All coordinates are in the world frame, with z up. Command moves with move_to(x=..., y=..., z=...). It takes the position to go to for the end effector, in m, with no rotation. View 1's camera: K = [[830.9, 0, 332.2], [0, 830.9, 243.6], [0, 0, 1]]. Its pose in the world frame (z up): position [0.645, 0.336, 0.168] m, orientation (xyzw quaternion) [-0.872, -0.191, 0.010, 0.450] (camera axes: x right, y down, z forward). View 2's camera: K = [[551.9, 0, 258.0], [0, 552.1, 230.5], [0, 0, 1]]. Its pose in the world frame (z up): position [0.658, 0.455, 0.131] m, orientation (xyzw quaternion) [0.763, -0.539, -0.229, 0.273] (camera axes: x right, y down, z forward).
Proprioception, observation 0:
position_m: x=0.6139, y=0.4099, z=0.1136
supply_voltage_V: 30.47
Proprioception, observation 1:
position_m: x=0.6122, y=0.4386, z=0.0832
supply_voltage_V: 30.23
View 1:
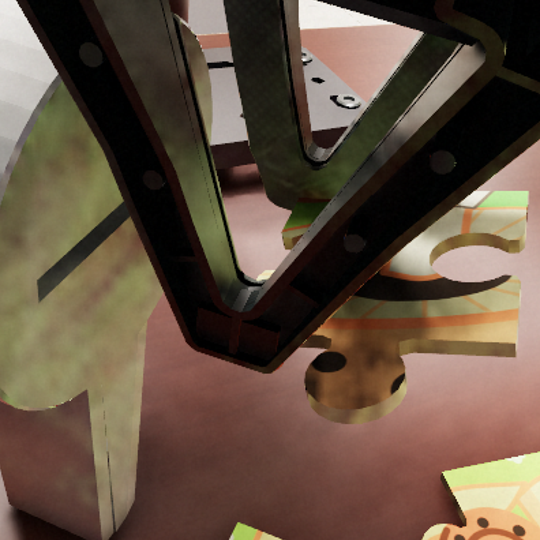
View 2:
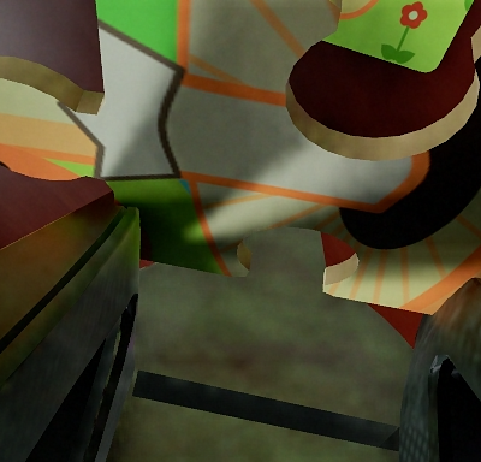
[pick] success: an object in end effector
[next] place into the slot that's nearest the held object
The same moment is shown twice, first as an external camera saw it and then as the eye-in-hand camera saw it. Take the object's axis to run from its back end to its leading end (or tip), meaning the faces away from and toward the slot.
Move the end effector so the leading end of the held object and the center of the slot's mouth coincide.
move_to(x=0.5880, y=0.4312, z=0.0871)
